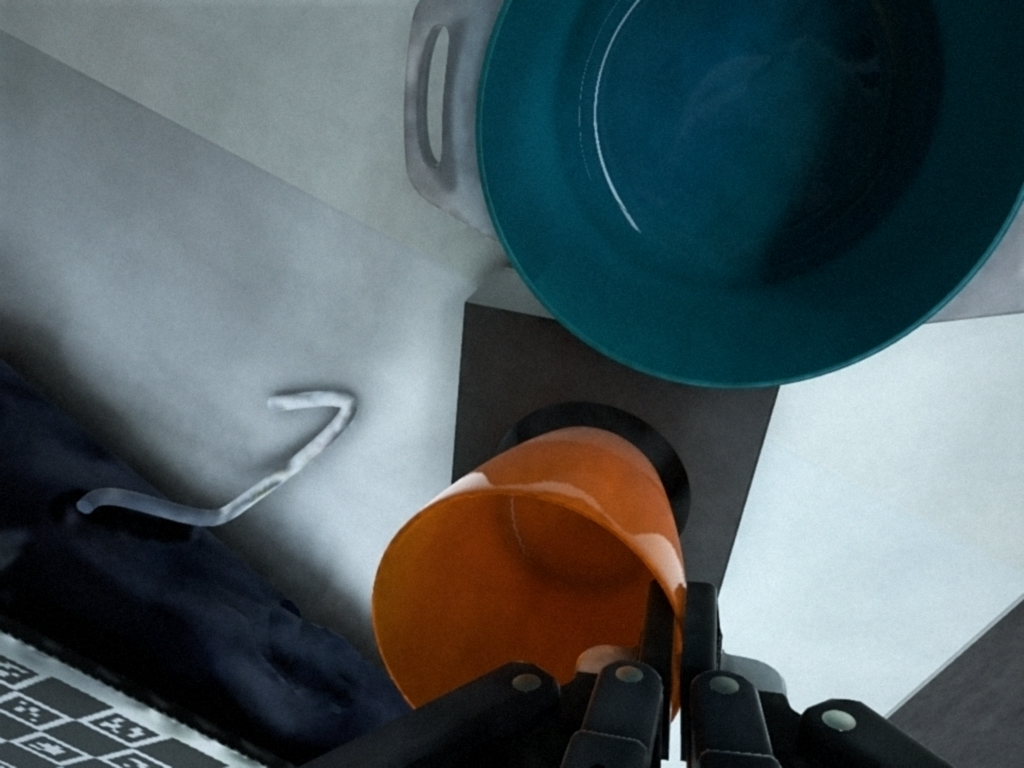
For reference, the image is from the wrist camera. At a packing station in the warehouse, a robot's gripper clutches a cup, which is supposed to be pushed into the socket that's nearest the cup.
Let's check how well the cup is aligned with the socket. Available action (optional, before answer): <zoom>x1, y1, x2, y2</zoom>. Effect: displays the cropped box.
<zoom>440, 318, 890, 768</zoom>
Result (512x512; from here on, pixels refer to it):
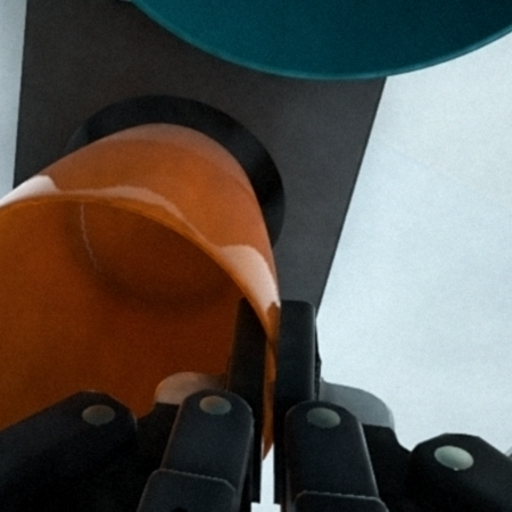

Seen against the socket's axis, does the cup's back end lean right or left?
Left

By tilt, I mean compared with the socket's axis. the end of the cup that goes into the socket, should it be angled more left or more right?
left

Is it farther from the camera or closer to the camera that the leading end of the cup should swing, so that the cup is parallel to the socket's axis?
Closer
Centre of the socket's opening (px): (168, 197)
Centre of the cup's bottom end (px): (167, 205)
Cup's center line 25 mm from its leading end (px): (147, 246)
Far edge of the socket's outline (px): (140, 282)
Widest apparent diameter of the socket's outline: 231 px
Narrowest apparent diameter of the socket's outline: 189 px
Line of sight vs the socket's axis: 34 degrees
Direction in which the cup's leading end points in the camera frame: [0.29, -0.28, 0.91]
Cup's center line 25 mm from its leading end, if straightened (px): (150, 257)
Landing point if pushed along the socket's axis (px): (169, 198)
